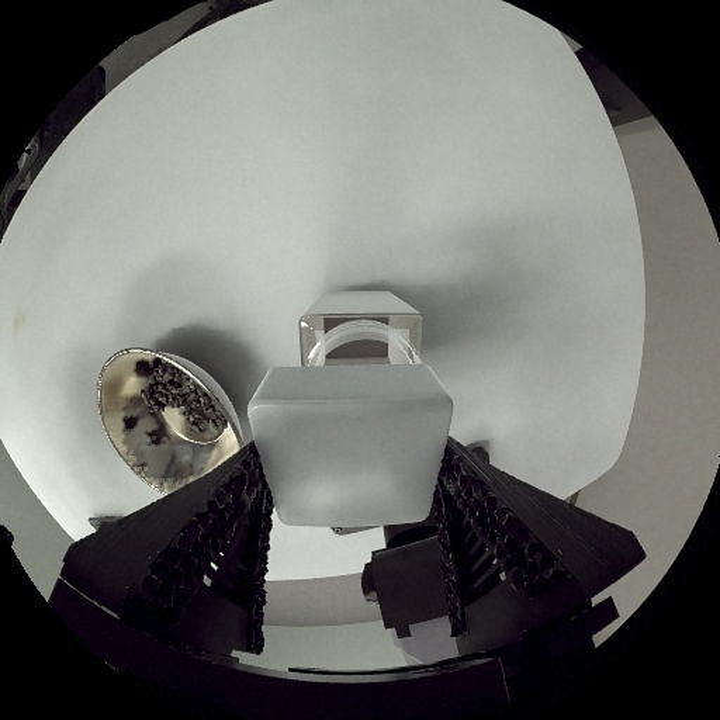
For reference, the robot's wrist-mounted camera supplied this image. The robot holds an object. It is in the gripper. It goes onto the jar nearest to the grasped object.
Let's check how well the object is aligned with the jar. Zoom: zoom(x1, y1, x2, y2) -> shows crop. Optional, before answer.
zoom(210, 280, 460, 530)
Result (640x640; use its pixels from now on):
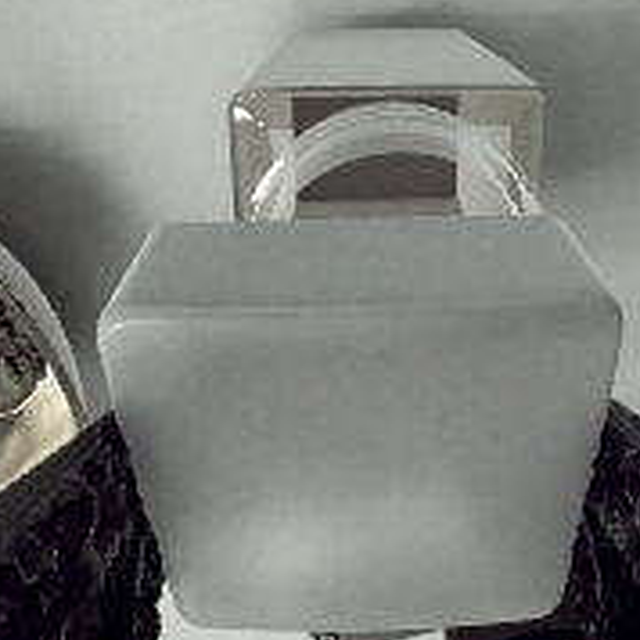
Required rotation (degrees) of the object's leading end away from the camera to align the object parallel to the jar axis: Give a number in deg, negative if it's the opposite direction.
2
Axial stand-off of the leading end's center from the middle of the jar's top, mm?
12.2 mm
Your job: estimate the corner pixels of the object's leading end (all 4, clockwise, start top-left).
(142, 221), (572, 212), (529, 513), (202, 522)
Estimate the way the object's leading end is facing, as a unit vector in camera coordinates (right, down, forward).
[-0.05, -0.37, 0.93]
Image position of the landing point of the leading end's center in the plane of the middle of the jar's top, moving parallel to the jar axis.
(360, 353)
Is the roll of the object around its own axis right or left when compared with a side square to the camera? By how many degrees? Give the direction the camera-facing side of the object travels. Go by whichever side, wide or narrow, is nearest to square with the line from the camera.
0°
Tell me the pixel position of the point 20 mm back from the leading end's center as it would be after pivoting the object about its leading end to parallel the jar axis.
(364, 483)
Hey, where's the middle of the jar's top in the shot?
(399, 289)
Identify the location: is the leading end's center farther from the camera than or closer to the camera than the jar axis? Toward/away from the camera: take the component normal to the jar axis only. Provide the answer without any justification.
Farther
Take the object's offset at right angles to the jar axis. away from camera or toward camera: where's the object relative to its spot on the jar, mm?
away from camera, 11.6 mm
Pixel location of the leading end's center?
(362, 395)
